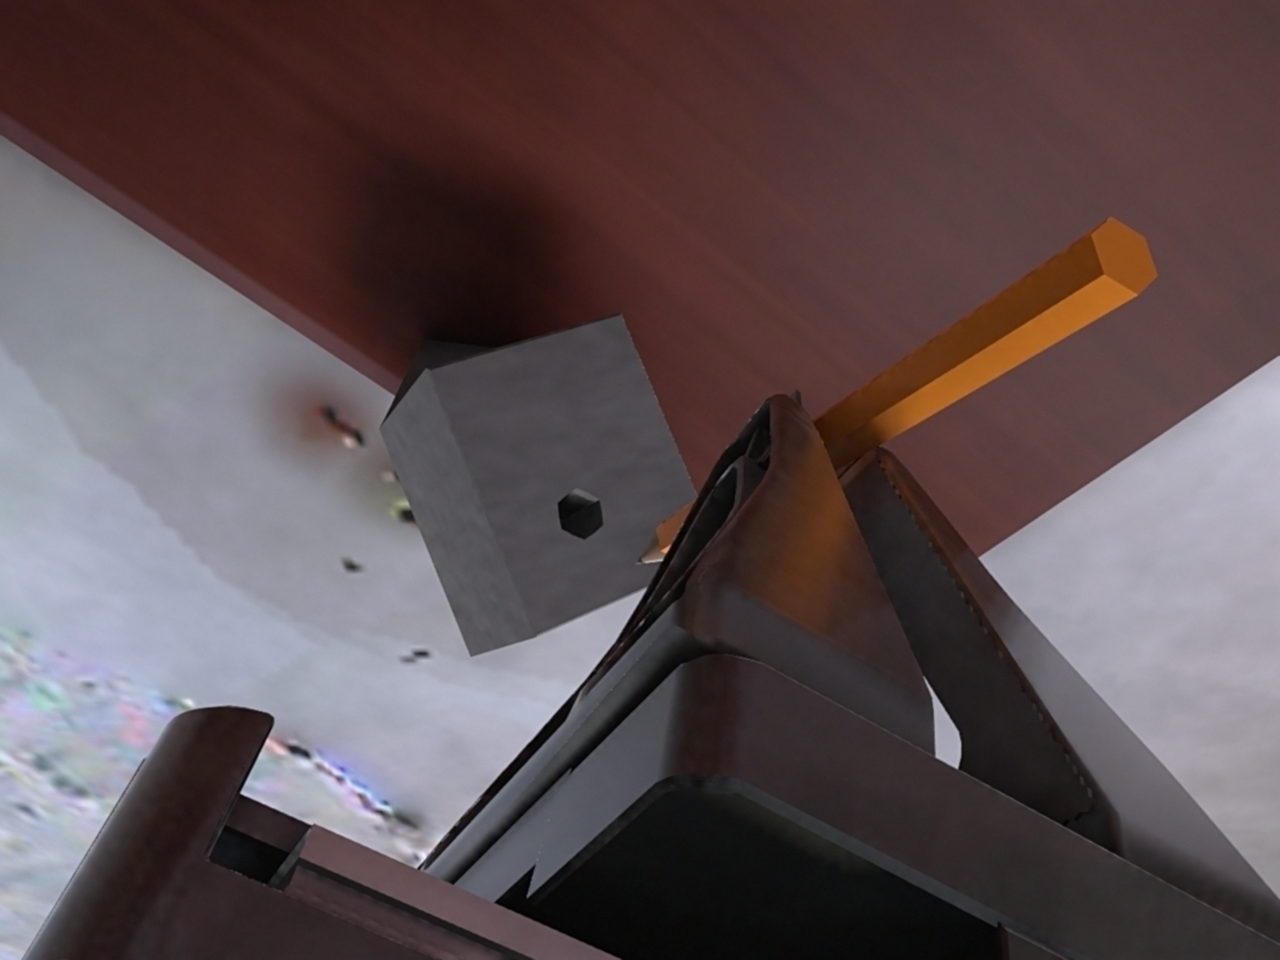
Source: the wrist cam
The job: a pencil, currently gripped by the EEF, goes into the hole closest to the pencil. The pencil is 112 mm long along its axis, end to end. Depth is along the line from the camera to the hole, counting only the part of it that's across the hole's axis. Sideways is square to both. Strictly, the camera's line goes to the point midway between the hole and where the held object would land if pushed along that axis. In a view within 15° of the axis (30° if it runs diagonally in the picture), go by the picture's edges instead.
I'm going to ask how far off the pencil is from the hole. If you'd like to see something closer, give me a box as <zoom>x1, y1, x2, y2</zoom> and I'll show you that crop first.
<zoom>440, 400, 740, 700</zoom>
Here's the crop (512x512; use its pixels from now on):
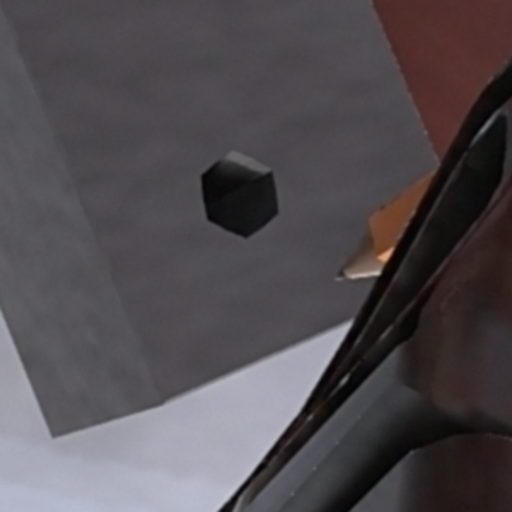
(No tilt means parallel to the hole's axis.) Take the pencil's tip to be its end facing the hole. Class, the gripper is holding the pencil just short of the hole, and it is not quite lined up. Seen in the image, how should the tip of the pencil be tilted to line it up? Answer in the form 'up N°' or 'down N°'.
up 5°
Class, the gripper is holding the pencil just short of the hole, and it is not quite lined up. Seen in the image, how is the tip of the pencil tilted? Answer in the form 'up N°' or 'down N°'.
down 5°
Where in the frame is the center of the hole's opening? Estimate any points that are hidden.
(239, 194)
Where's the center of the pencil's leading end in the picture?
(335, 278)
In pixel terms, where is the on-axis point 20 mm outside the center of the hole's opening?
(312, 155)
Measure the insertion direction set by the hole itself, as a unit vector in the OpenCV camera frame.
[-0.42, 0.23, 0.88]
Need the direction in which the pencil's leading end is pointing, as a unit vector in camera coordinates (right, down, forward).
[-0.39, 0.31, 0.87]
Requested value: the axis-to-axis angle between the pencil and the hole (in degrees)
5
